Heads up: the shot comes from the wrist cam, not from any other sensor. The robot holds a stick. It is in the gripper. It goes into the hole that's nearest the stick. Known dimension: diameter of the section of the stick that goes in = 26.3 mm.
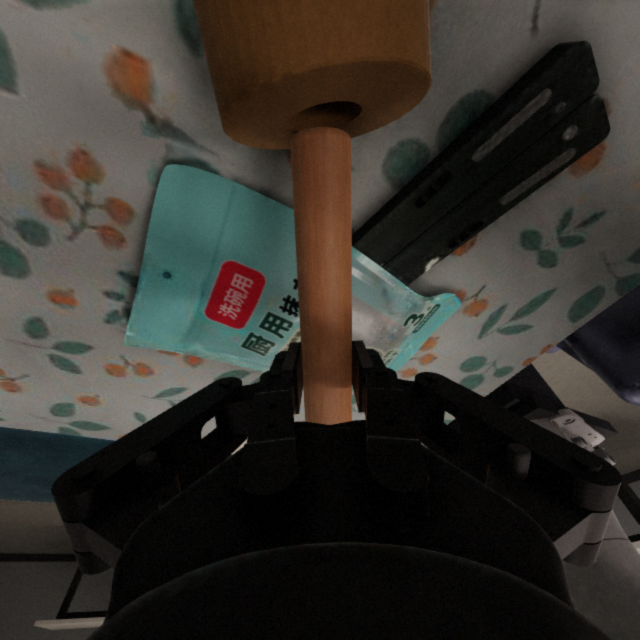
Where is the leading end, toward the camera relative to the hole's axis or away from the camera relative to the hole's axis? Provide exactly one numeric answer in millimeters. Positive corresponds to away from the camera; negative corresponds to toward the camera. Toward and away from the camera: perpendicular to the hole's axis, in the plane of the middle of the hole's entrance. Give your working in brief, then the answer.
Leading end at (320, 135), hole at (324, 118)
Gap along the axis ≈ 2.9 mm
Pushed straight in, it lands at (319, 127)
Its miss has a component of 8.1 px away from the camera
Scale that way ≈ 0.83 px/mm
Offset = 8.1 / 0.83 = 9.8 mm
So: 9.8
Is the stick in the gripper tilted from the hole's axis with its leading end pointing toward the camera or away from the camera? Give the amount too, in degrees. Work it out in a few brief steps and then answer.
If it were straight, the stick would be seen about 75° from end-on
It's seen about 75° from end-on
Its rear end leans 75 - 75 = 0°
So: 0°
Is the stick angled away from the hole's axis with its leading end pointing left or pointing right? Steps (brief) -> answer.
Leading end at (320, 135)
50 mm back along its center line: (323, 254)
If it were straight, that would be at (337, 253)
The difference has a component of 13.7 px left
At about 2.08 px/mm, that's 13.7 / 2.08 = 6.6 mm
Its rear end leans asin(6.6 / 50) = 8° that way, so its leading end points right
So: Right
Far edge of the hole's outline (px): (325, 129)
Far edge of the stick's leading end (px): (321, 143)
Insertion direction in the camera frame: [-0.16, -0.94, -0.31]
